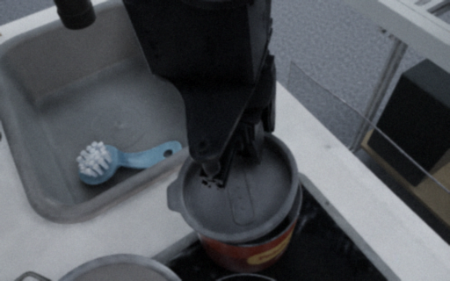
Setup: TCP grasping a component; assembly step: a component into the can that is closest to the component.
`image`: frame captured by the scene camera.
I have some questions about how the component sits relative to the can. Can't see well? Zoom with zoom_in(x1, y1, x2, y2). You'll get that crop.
zoom_in(140, 41, 380, 281)
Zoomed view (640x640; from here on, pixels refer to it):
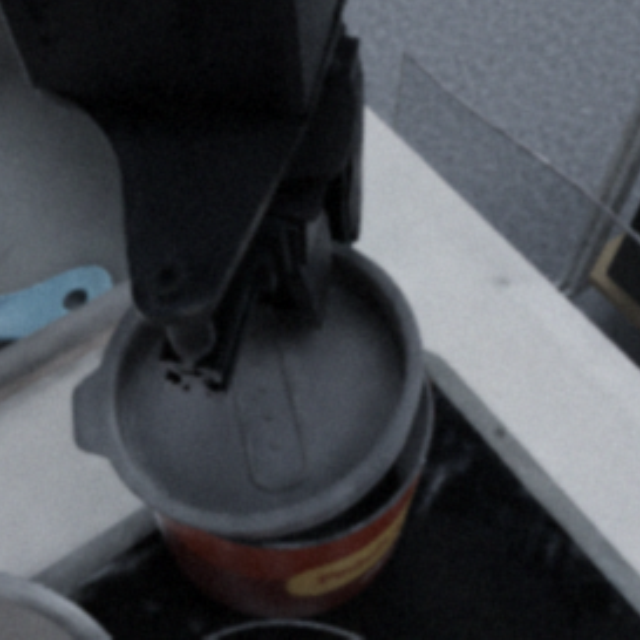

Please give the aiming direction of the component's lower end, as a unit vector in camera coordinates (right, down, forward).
[0.27, 0.57, 0.78]

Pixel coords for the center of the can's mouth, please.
(278,397)

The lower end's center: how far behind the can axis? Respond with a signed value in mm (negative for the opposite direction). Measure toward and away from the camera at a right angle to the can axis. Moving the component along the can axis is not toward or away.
-2.9

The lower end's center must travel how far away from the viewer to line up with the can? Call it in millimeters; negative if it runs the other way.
2.9

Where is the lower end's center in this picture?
(264,390)

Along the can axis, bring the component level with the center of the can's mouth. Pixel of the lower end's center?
(265,410)

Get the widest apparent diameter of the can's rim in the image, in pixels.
296

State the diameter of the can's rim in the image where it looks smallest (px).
266

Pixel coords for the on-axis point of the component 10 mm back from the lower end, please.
(252,367)

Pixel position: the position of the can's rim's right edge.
(427,395)

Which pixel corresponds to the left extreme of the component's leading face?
(123,408)

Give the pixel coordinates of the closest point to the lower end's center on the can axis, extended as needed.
(278,378)

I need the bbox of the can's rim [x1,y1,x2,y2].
[132, 276, 428, 542]

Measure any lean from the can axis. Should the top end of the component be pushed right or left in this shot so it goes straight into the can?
Right.

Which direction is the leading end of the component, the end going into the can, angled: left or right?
right

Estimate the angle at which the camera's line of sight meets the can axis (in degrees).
26.8
